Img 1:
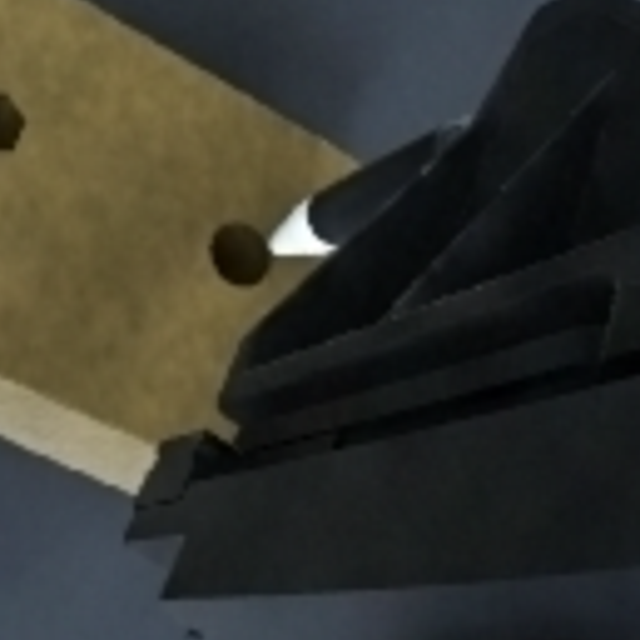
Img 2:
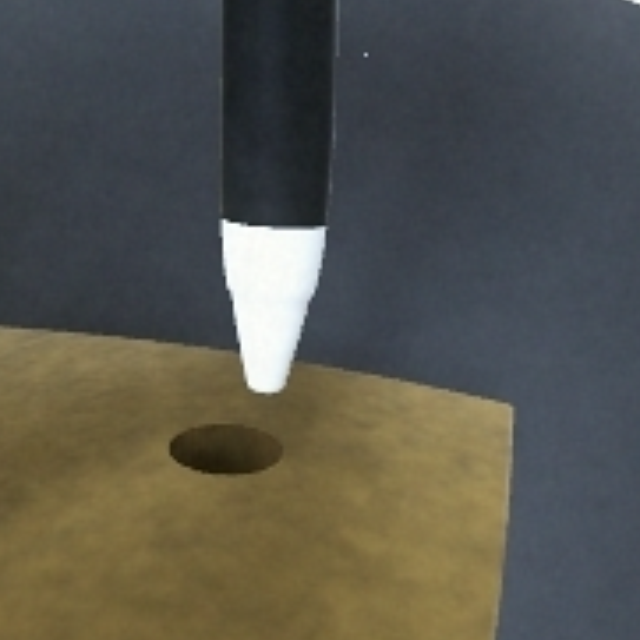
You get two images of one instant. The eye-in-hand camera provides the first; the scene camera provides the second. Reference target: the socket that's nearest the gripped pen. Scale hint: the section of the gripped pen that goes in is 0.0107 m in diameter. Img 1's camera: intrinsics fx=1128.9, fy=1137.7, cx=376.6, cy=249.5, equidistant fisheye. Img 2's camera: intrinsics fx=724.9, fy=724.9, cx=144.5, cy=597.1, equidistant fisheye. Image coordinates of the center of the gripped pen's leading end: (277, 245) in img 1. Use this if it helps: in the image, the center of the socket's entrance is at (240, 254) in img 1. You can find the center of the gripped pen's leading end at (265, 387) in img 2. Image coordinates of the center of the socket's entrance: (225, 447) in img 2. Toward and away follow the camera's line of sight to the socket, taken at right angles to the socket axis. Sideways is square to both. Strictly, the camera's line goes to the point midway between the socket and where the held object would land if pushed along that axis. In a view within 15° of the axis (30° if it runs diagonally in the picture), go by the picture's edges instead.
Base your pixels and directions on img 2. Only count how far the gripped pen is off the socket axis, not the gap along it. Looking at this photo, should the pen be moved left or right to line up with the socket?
It should be moved left.
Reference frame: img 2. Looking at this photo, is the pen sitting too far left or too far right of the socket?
It's sitting too far right.
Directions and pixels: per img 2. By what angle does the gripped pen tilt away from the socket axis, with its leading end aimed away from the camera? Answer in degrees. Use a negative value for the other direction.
1
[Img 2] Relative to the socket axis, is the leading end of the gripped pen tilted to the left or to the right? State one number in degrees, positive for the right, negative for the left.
-1
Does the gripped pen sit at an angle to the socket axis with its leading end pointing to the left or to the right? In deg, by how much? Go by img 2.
left, 1°
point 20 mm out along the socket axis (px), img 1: (292, 224)
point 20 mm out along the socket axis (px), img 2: (228, 273)
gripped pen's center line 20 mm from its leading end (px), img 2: (274, 203)
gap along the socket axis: 7.4 mm
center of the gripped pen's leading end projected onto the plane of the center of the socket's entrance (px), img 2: (262, 448)
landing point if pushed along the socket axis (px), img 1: (258, 255)
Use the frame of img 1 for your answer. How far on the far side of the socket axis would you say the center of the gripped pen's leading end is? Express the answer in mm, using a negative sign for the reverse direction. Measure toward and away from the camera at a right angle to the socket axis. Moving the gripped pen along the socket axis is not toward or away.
3.6
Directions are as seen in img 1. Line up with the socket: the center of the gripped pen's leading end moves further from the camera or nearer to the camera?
nearer
